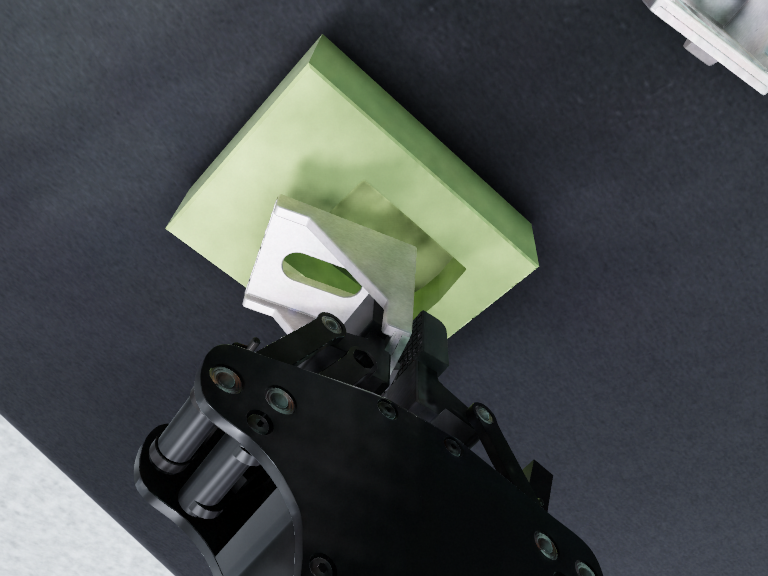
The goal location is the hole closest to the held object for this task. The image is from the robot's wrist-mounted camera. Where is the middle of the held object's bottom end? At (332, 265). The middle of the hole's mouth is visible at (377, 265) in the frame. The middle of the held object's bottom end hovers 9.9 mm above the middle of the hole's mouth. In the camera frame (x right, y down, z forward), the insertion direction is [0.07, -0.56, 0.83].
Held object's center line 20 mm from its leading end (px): (322, 307)
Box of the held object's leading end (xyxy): [267, 232, 397, 297]
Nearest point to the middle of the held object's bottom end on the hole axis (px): (374, 284)
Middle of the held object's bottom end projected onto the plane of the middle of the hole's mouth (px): (336, 247)
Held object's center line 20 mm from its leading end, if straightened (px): (322, 307)
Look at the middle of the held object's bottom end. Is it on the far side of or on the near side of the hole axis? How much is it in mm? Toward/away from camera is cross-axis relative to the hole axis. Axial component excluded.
Near side, 3.5 mm
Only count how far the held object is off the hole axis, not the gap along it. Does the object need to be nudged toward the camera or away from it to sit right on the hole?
Away from it
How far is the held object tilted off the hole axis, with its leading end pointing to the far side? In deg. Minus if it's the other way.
0
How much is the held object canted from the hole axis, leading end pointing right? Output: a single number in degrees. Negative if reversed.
0
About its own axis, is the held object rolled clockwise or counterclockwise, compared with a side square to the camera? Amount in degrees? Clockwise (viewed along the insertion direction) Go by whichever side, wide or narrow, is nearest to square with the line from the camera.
Clockwise, 7°
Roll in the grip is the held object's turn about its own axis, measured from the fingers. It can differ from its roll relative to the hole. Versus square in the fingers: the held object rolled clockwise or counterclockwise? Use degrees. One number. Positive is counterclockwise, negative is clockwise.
14
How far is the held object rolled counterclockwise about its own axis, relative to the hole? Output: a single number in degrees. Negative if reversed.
21
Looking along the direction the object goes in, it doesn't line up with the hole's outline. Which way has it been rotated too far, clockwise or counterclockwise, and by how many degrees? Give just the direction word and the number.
counterclockwise 21
